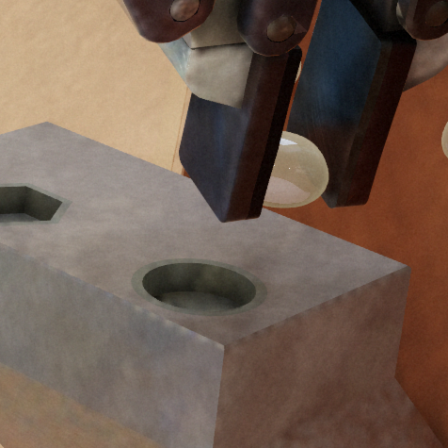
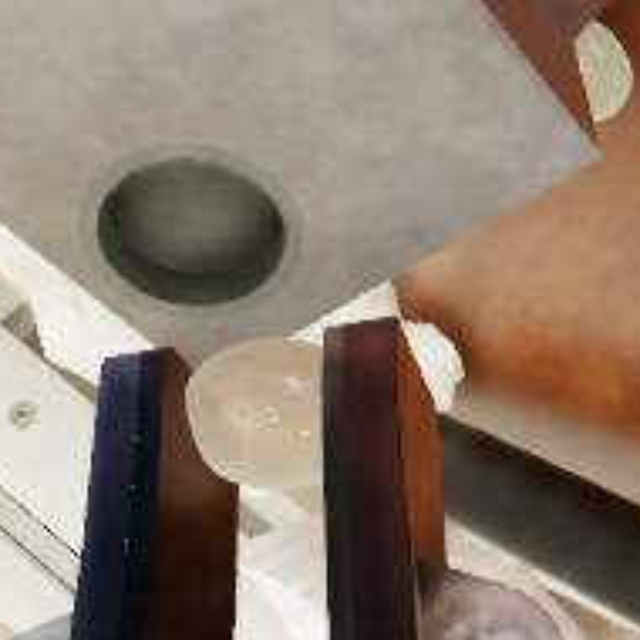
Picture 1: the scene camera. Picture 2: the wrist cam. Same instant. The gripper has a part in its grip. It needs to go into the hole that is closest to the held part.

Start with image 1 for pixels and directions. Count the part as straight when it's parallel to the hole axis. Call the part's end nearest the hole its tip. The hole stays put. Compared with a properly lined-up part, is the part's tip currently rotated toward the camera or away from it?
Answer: The tip is rotated 8° away from the camera.
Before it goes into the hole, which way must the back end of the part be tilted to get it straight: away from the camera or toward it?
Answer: The back end must be tilted 8° away from the camera.
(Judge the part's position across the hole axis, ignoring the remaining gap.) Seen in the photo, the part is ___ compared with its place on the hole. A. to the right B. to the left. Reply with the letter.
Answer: A
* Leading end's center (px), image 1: (272, 188)
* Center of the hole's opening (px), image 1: (199, 286)
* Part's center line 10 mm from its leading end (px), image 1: (281, 141)
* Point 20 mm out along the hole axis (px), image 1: (210, 187)
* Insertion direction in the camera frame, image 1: [-0.09, 0.92, 0.38]
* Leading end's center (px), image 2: (280, 381)
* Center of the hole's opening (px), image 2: (191, 236)
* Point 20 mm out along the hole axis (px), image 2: (169, 361)
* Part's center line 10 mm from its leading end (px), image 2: (276, 465)
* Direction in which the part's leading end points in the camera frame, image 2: [0.01, -0.79, 0.61]
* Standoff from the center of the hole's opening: 20.8 mm
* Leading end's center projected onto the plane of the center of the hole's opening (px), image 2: (290, 251)
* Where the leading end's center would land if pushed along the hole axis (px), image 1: (260, 291)
